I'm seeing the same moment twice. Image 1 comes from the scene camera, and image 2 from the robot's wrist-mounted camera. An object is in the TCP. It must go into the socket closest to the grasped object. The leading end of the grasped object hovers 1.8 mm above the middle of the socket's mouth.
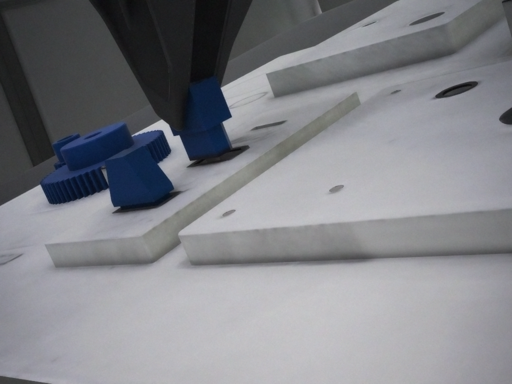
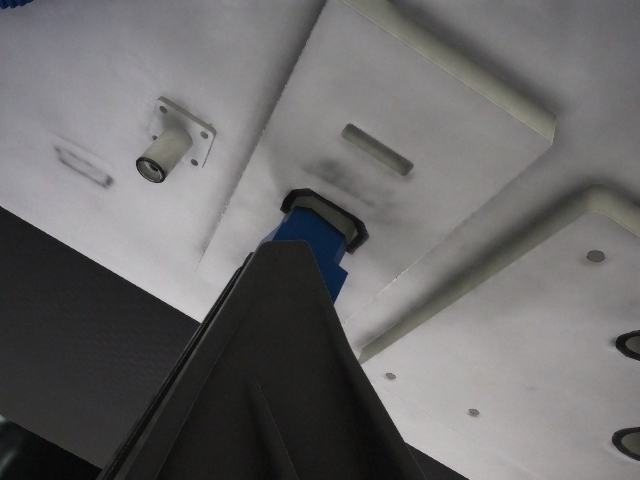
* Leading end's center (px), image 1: [213, 153]
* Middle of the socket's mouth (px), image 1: [220, 155]
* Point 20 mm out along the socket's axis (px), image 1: [198, 102]
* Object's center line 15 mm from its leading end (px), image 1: [196, 113]
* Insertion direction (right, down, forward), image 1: [0.36, 0.90, 0.25]
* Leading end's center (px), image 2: [319, 229]
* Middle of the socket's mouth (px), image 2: [325, 219]
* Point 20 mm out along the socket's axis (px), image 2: [295, 276]
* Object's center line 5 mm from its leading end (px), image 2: [312, 242]
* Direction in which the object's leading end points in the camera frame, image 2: [0.37, -0.69, 0.62]
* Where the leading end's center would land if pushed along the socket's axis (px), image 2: [321, 224]
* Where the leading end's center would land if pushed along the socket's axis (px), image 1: [215, 158]
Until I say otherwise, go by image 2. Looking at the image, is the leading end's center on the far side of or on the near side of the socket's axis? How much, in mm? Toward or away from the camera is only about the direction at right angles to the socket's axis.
3 mm to the far side
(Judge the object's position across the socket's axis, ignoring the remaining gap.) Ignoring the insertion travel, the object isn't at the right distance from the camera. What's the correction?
Bring it closer to the camera.
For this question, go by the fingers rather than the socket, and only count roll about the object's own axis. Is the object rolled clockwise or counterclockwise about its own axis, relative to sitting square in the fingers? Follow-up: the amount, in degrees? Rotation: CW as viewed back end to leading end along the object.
3° clockwise
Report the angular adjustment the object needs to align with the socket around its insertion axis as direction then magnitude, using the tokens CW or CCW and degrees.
CCW 10
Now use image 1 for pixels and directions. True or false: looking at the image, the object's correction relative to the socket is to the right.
True
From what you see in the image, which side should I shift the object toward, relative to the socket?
The right
